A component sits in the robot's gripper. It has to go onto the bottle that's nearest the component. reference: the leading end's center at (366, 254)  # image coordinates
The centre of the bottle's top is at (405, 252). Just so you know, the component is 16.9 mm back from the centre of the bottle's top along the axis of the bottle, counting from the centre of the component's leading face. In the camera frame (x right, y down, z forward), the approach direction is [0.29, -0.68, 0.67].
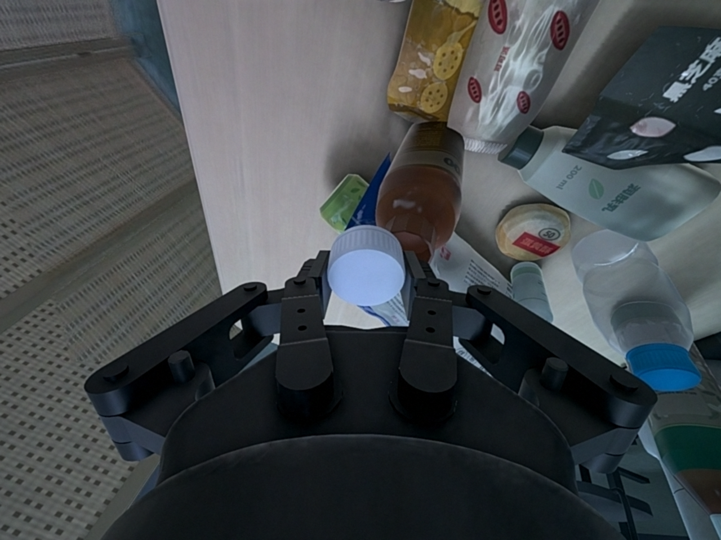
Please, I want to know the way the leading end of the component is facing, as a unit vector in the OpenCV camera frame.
[0.02, -0.64, 0.77]
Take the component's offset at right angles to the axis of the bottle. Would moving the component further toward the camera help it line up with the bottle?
No
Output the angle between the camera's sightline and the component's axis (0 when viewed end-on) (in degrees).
37 degrees
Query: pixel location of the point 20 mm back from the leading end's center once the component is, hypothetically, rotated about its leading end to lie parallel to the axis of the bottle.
(355, 280)
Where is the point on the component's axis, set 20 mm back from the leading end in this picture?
(366, 279)
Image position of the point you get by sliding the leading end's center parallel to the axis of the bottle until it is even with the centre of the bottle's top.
(374, 236)
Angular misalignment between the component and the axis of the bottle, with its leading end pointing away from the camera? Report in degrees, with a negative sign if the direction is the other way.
9
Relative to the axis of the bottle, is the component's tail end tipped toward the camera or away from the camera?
toward
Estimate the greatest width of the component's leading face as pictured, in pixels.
71 px
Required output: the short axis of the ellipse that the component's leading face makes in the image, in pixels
57 px
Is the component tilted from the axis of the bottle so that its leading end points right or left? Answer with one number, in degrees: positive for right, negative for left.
-14
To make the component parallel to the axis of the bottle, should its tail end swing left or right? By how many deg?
left, 14 degrees
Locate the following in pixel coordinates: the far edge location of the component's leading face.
(359, 280)
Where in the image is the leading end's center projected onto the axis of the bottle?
(399, 272)
